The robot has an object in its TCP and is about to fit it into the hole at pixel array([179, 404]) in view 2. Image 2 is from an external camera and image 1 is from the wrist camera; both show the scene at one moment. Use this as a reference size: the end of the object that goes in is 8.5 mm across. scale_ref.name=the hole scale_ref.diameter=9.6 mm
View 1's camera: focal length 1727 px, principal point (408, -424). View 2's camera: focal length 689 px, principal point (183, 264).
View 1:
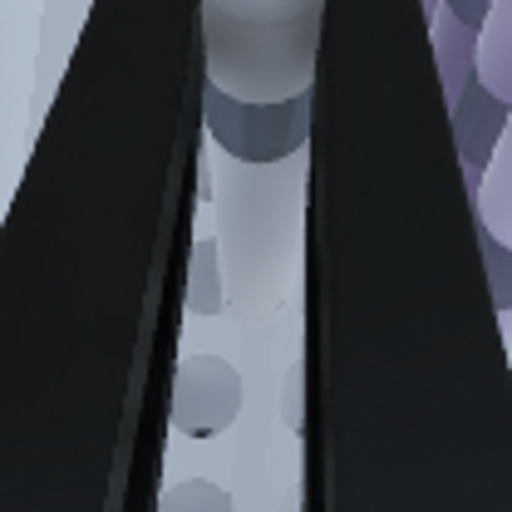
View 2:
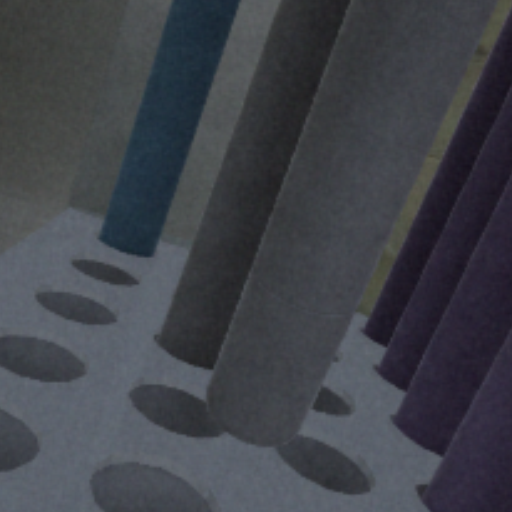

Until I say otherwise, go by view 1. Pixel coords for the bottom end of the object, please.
(256, 292)
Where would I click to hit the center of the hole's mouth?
(210, 275)
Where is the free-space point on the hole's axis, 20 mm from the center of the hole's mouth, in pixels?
(212, 225)
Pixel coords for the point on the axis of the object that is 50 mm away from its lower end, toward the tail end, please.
(258, 219)
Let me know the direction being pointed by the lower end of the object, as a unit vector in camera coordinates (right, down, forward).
[-0.08, 0.50, 0.86]
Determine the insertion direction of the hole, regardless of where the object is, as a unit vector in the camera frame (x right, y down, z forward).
[-0.10, 0.61, 0.79]
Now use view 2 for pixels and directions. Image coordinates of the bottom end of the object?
(249, 418)
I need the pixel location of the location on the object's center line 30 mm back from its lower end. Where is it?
(393, 70)
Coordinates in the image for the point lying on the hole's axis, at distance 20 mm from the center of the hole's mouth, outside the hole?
(258, 196)
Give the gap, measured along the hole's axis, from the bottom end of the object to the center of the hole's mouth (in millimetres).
2 mm
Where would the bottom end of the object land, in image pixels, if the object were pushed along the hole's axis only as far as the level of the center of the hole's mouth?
(239, 442)
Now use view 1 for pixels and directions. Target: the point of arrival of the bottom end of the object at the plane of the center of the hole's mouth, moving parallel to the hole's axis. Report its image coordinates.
(255, 298)
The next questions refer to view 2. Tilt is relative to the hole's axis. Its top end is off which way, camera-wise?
Toward the camera.
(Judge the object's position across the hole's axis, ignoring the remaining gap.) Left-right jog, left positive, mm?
6 mm
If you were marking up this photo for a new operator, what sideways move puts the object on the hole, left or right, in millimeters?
Left, 6 mm
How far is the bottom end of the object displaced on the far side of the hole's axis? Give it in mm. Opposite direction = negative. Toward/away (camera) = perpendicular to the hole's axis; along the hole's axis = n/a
-2
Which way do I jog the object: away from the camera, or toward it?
away
